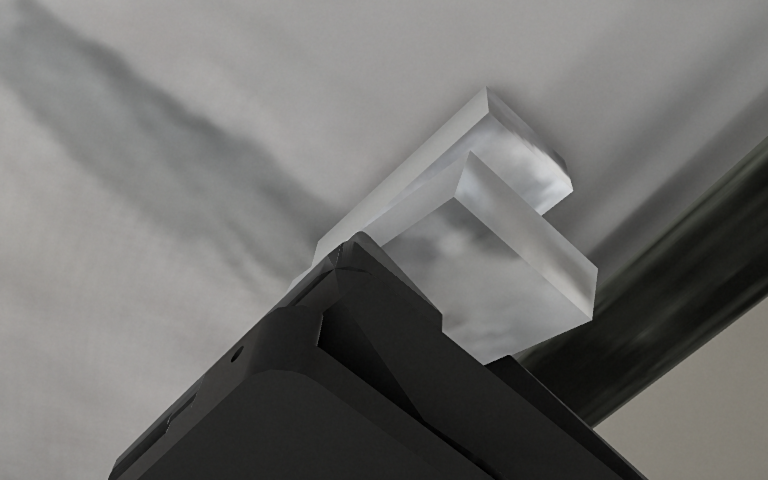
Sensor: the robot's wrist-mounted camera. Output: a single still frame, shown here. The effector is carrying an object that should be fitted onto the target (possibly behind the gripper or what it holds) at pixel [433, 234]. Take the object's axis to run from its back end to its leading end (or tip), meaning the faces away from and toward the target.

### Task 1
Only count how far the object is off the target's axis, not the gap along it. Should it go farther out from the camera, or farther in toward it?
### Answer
Farther out from the camera, 2 mm.
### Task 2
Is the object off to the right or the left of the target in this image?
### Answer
The left
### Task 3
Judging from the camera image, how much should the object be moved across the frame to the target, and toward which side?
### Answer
1 mm toward the right
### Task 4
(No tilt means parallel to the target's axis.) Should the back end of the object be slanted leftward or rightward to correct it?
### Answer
It should be slanted rightward.
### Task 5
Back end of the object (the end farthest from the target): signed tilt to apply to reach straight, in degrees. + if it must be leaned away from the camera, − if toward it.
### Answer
-9°
